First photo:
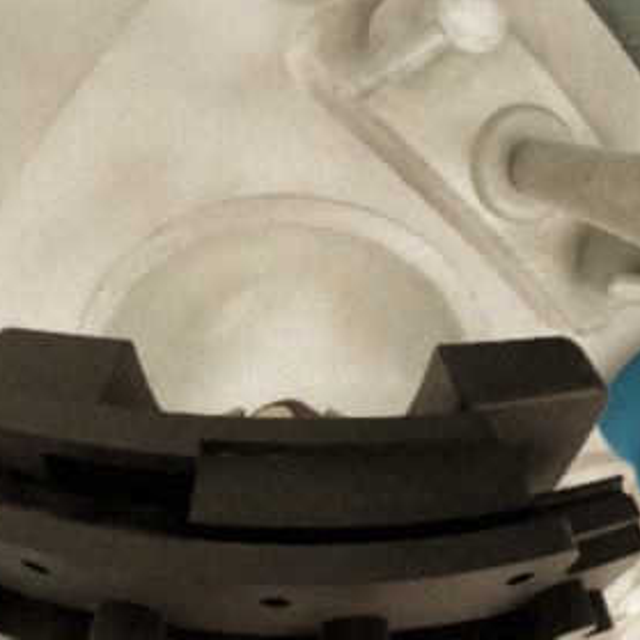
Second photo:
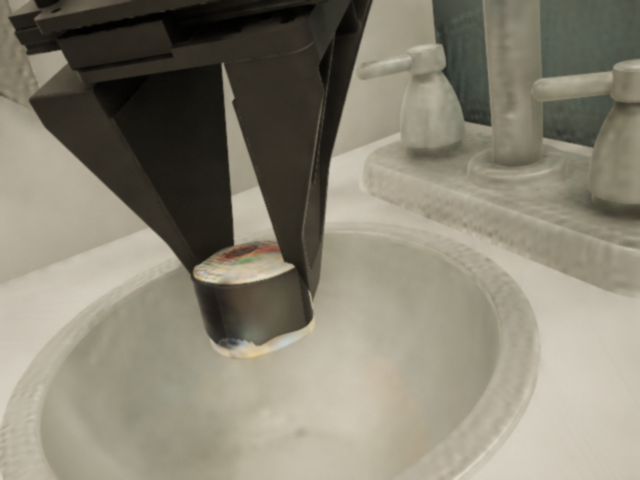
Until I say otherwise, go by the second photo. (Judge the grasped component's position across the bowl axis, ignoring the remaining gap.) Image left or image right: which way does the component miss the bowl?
Image left

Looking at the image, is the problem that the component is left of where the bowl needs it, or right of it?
It's left of it.

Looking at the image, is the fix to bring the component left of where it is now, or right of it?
The fix is to bring it right.

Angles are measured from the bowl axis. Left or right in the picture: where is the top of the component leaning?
Right

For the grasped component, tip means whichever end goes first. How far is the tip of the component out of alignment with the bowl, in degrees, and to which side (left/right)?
3.4 degrees, left

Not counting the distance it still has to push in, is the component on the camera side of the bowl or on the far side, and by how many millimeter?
On the camera side, 6.8 mm.

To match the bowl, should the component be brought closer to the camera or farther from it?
Farther

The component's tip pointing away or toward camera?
toward
